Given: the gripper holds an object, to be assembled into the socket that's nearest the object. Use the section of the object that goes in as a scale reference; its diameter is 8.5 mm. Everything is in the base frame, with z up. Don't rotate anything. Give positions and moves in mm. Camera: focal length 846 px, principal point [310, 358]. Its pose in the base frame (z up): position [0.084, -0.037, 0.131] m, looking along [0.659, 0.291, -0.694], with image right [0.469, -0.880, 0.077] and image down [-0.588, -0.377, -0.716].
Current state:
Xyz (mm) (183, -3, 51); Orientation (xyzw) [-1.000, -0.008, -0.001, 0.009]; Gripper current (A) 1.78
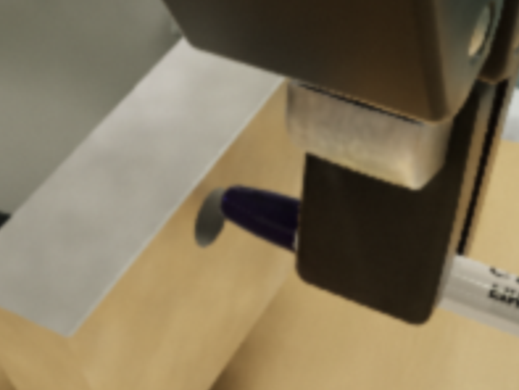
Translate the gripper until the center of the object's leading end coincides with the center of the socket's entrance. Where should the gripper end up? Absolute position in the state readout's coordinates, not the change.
(185, 1, 45)
